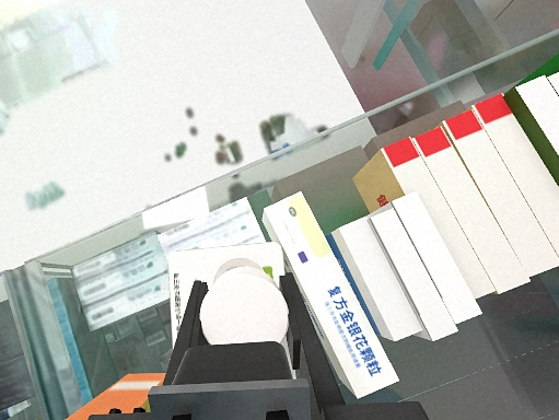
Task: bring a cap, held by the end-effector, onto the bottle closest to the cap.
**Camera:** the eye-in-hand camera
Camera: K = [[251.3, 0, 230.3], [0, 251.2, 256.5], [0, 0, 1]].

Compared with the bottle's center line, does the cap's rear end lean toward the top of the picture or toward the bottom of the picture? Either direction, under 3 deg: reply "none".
down

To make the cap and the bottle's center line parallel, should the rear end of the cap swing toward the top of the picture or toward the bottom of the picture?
up

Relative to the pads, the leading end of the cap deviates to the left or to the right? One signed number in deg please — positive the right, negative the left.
0.0

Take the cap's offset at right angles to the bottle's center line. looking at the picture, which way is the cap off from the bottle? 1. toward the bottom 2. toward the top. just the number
1

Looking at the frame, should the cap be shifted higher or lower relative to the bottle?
Higher

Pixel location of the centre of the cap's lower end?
(245, 302)

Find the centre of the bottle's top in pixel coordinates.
(238, 284)

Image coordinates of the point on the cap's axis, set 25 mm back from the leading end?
(243, 317)

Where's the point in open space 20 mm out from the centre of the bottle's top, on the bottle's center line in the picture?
(236, 284)

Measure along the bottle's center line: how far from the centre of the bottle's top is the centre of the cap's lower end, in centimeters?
Hard to tell when looking along the axis: probably 1.20 to 2.90 cm. A side view would help.

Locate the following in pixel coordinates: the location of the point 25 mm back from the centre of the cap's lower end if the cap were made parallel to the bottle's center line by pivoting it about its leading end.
(243, 307)

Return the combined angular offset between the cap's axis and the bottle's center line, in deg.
11.2 deg

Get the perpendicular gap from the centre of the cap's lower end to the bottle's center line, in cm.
1.09 cm
